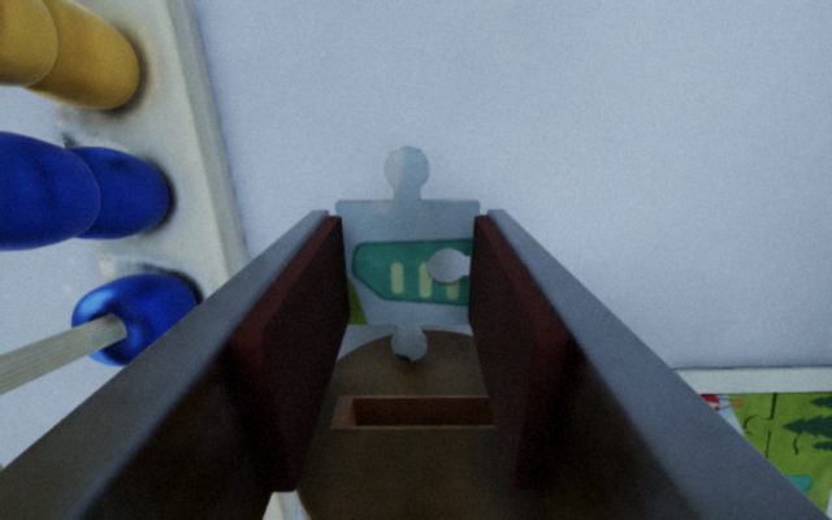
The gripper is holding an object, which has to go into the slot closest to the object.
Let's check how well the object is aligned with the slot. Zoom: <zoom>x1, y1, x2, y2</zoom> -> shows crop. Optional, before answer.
<zoom>130, 80, 560, 510</zoom>
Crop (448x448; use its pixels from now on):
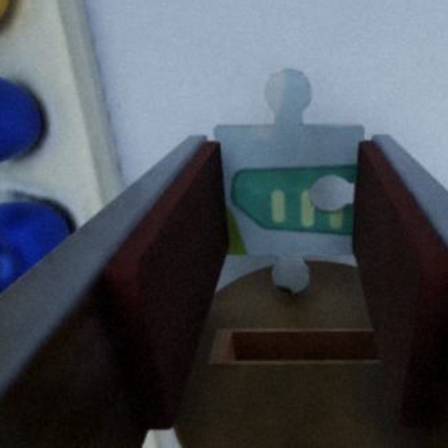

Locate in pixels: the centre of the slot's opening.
(314, 345)

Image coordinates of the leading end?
(291, 290)

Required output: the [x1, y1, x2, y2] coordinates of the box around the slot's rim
[225, 330, 404, 360]

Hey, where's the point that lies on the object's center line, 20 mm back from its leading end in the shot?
(290, 213)

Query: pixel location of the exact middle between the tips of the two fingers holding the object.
(290, 193)

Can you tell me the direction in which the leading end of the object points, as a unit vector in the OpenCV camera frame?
[0.00, 0.92, 0.40]

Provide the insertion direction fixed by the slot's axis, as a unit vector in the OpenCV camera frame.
[0.01, 0.90, 0.43]

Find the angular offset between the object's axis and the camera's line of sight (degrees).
51

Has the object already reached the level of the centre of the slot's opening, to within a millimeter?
Yes

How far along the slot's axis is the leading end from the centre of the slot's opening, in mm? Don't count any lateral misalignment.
0.6 mm

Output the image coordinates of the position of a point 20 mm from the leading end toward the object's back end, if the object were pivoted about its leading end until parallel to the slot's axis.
(289, 215)

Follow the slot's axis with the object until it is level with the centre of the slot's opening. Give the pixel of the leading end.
(291, 292)

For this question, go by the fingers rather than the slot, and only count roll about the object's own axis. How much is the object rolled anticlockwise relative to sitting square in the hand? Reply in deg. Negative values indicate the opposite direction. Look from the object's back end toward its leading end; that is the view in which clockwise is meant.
0

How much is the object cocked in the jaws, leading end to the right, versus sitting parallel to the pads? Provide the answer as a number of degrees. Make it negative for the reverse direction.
0

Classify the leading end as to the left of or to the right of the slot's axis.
Left

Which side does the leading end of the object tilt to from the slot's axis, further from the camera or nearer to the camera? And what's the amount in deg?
2 degrees nearer

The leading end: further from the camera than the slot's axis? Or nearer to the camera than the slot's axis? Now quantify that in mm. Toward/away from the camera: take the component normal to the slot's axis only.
15.1 mm further

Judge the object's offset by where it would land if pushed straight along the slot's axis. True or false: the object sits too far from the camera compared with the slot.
True

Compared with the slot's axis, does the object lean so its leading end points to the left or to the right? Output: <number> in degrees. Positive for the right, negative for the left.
-1
